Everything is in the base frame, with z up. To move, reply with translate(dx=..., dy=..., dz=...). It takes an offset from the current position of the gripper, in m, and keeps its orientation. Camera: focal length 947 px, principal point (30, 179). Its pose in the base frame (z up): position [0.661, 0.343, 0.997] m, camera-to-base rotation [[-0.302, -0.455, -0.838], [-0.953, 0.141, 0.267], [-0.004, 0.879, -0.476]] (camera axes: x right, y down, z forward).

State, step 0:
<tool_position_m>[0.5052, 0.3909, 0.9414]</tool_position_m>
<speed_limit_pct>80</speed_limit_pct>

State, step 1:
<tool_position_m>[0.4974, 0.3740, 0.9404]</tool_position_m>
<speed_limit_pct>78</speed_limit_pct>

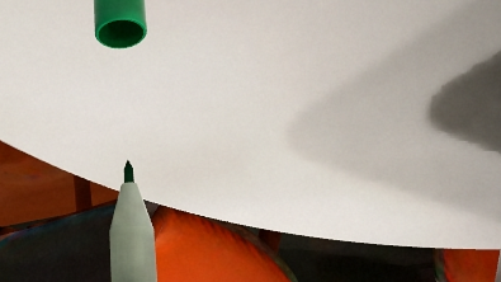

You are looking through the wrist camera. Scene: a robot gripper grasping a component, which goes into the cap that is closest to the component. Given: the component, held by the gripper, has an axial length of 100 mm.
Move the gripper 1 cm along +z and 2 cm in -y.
translate(dx=0.0000, dy=-0.0200, dz=0.0100)
